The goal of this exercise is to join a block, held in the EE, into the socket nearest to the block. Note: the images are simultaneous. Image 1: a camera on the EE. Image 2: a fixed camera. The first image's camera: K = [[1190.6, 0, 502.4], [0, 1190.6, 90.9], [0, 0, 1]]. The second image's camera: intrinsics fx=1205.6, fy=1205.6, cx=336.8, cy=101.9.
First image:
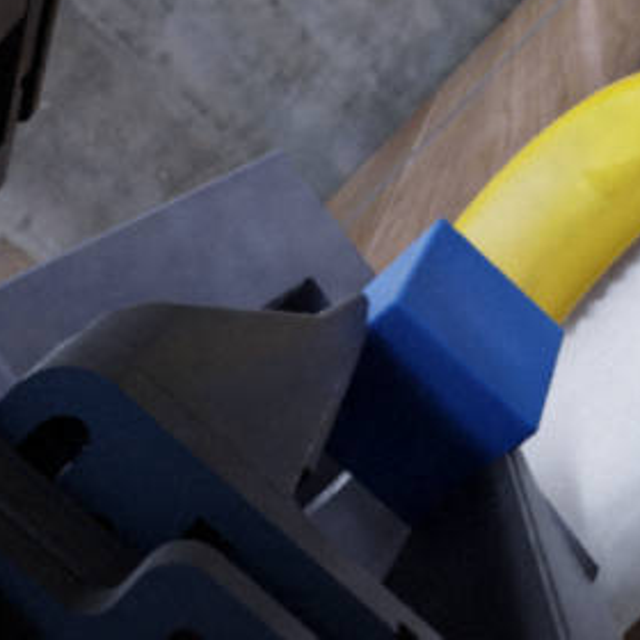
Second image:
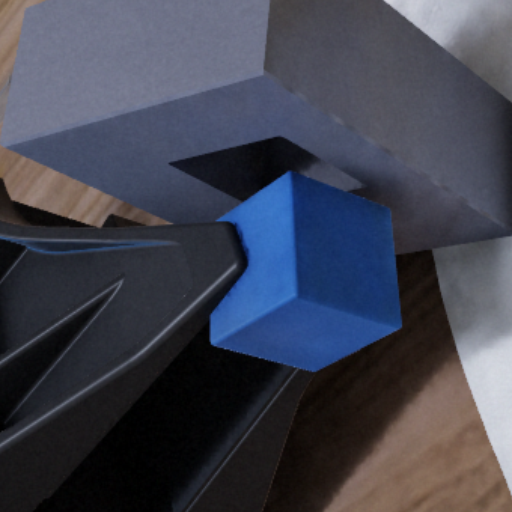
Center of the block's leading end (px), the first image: (371, 417)
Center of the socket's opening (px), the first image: (308, 387)
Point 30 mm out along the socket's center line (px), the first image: (428, 291)
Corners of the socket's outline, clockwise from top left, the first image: (187, 354), (310, 275), (416, 417), (307, 517)
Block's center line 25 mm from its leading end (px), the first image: (485, 318)
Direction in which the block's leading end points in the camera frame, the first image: [-0.67, 0.65, 0.37]
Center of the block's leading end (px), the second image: (299, 215)
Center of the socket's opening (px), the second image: (268, 175)
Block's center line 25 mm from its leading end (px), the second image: (306, 333)
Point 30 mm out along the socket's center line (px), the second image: (254, 327)
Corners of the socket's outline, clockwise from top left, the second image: (166, 163), (281, 135), (368, 186), (257, 209)
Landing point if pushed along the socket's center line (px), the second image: (301, 189)
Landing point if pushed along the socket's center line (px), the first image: (351, 433)
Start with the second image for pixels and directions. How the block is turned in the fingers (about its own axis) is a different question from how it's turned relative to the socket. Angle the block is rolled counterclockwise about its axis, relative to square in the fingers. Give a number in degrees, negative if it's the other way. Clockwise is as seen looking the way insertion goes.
0
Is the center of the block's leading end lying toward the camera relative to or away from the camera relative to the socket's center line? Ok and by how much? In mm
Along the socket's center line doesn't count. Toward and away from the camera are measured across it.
Away, 6.2 mm
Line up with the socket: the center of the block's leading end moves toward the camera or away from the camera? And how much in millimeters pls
Toward, 6.2 mm
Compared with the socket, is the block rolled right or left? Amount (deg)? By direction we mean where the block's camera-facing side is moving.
Left, 14°
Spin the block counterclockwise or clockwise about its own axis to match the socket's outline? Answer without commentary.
Clockwise
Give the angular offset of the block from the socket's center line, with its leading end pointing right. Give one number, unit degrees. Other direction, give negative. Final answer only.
-6
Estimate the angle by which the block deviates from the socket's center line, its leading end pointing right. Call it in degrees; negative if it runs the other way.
-6
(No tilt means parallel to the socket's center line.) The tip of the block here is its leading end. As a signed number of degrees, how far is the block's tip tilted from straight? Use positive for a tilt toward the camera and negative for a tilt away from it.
-9°
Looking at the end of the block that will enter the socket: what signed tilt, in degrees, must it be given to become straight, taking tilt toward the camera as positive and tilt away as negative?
9°
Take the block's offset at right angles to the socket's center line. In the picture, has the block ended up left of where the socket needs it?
No
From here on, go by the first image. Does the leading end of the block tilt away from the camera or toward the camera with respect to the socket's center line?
Toward
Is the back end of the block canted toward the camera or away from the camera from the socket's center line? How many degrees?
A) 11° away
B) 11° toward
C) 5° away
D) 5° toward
A
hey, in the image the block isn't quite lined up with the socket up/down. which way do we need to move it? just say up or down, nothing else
up
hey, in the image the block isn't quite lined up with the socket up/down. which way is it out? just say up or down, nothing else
down
